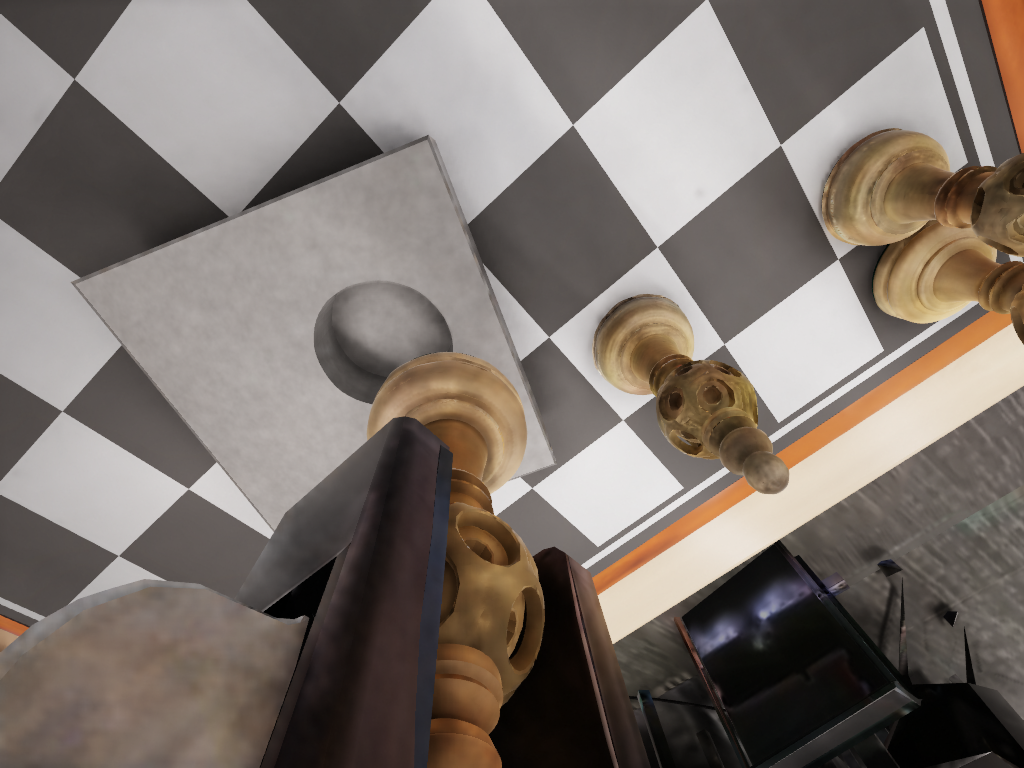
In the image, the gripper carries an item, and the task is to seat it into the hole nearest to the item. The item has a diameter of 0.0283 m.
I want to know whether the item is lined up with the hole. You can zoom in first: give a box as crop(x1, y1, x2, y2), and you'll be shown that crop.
crop(240, 130, 690, 580)
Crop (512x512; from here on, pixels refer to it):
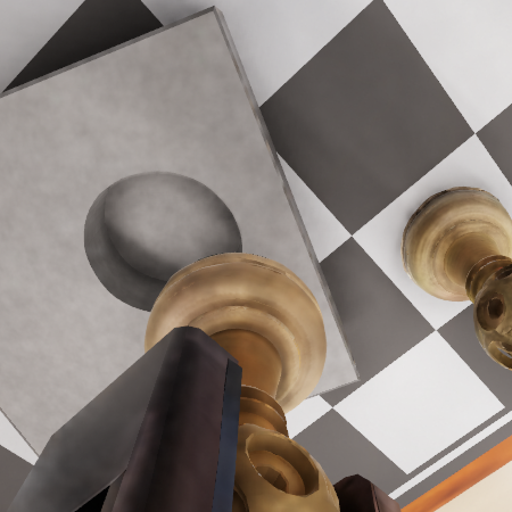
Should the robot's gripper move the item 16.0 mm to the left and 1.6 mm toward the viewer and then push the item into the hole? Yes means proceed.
Yes. It's already straight, so go ahead.
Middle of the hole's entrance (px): (164, 247)
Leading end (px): (238, 327)
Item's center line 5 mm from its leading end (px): (237, 342)
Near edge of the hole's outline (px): (178, 172)
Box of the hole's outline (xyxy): [84, 171, 242, 314]
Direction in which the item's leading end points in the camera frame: [-0.09, -0.41, 0.91]
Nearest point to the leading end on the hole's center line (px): (143, 300)
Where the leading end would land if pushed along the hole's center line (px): (240, 270)
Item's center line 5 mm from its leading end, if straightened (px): (237, 343)
